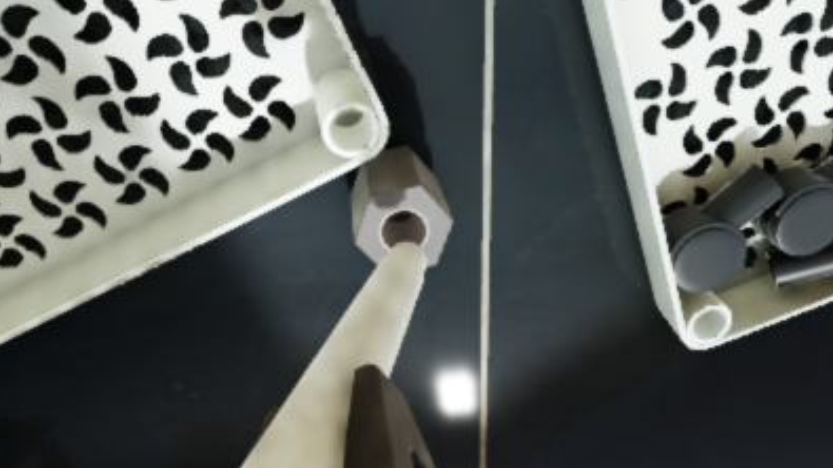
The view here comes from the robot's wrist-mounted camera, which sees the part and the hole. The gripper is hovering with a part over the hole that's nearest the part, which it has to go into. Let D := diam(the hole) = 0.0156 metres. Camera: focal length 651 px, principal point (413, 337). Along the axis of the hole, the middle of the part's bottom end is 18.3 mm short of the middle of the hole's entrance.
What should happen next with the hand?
Swing the part's back end 10° right and 14° farther from the camera, pivoting on its leading end. Move the part 1.0 mm right and 1.9 mm closer to the camera. Then guide it straight in.
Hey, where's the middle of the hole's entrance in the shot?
(404, 232)
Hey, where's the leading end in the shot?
(407, 260)
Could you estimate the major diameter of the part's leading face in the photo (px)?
39 px
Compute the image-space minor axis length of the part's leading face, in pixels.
38 px
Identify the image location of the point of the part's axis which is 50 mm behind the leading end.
(383, 308)
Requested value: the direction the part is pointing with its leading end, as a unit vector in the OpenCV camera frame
[0.11, -0.35, 0.93]
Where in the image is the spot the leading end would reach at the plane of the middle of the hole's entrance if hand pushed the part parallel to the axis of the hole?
(402, 237)
